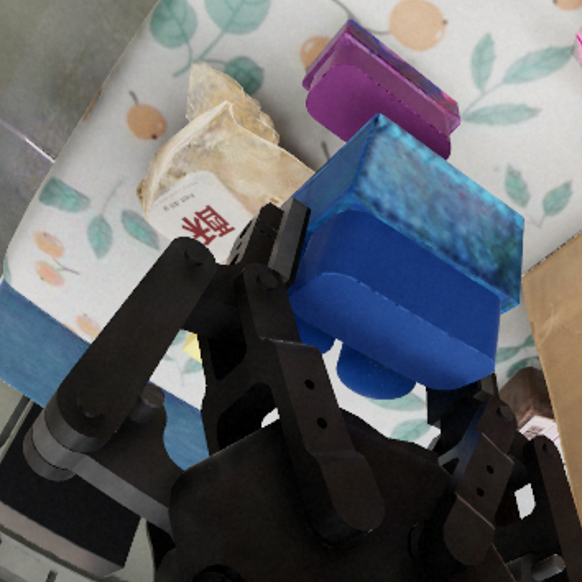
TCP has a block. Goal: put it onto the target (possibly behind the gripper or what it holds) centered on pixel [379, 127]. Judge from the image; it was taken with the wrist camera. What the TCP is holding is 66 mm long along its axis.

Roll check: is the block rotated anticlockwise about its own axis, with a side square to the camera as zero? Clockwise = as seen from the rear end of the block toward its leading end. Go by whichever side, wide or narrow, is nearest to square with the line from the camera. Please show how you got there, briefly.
Across its leading end, its midline runs from (323, 164) to (464, 259)
Square to the camera, that would run from (309, 191) to (485, 235)
So it's rolled about 28° clockwise
So: No
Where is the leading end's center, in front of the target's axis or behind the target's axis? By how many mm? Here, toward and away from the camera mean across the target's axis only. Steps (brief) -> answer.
Leading end at (397, 214), target at (379, 127)
Gap along the axis ≈ 34.1 mm
Pushed straight on, it lands at (399, 165)
Its miss has a component of 36.5 px away from the viewer
Scale that way ≈ 2.28 px/mm
Offset = 36.5 / 2.28 = 16.0 mm
So: 16.0 mm behind
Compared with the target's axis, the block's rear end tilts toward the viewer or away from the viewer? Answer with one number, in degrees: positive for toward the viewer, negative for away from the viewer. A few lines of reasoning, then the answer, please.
If it were straight, the block would be seen about 34° from end-on
It's seen about 47° from end-on
Its rear end leans 47 - 34 = 13° away from the viewer, so its leading end points toward the viewer
So: -13
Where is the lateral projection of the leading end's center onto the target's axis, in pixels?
(374, 173)
